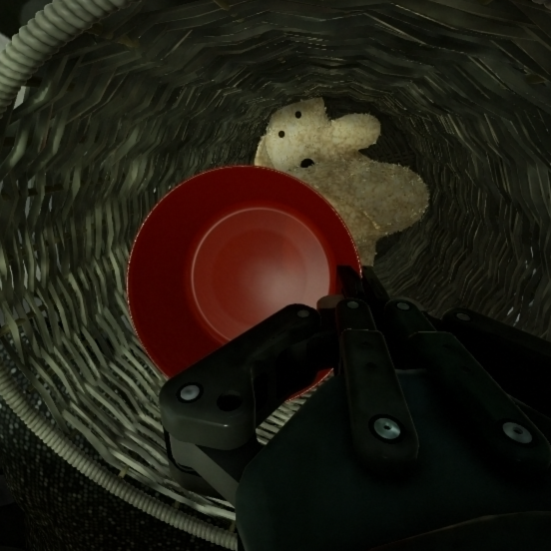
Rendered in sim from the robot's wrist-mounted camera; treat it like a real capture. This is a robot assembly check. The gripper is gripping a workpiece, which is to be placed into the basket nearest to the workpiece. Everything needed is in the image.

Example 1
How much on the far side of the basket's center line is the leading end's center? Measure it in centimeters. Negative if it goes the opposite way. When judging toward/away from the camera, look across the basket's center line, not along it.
0.43
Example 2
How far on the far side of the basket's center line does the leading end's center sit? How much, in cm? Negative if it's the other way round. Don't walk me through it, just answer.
0.43
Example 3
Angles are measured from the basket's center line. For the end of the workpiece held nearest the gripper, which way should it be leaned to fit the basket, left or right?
right
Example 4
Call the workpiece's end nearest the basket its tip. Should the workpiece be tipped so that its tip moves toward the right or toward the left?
Its tip should move toward the left.
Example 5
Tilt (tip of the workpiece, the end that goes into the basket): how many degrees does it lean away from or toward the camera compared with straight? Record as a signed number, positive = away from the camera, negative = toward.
23.5°
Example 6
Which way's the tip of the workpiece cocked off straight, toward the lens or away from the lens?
Away
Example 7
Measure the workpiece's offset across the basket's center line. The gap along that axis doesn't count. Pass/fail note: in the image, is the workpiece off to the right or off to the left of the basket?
Off to the left
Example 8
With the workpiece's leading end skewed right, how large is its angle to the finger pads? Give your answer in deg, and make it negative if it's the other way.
8.0
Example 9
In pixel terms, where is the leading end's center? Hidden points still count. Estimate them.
(259, 278)
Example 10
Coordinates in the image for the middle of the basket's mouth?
(315, 263)
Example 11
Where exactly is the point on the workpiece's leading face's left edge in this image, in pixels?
(188, 269)
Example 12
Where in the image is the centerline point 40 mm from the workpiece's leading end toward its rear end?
(242, 285)
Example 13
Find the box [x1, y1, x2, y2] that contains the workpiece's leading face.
[188, 204, 334, 353]
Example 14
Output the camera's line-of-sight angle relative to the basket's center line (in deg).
26.7°
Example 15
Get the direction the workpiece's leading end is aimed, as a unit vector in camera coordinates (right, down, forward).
[0.16, -0.01, 0.99]
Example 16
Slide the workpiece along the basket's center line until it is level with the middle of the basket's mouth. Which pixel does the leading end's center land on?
(263, 263)
